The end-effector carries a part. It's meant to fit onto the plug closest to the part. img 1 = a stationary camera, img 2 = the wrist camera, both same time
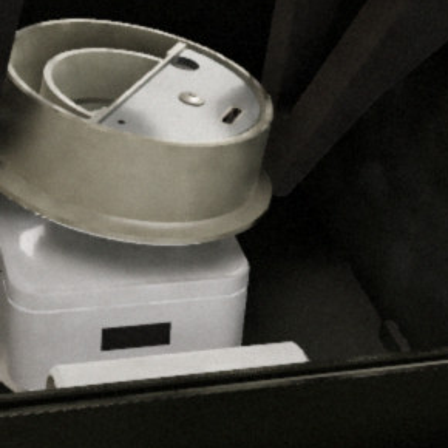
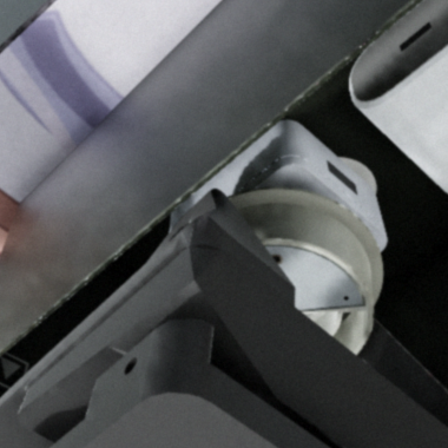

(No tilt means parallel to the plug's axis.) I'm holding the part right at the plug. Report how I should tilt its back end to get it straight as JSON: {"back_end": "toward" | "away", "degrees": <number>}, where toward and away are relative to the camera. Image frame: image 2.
{"back_end": "away", "degrees": 7}
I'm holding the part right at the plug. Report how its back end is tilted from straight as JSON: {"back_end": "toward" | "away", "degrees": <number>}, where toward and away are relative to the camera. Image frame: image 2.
{"back_end": "toward", "degrees": 7}
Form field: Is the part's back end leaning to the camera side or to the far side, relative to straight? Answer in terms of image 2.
The back end leans 7° to the camera side.
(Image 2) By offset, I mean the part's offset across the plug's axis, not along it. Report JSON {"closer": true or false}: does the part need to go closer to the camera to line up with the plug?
{"closer": false}
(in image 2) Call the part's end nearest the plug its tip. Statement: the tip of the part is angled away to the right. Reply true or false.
true
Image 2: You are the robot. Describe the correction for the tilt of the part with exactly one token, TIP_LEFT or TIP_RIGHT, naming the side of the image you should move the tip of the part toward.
TIP_LEFT
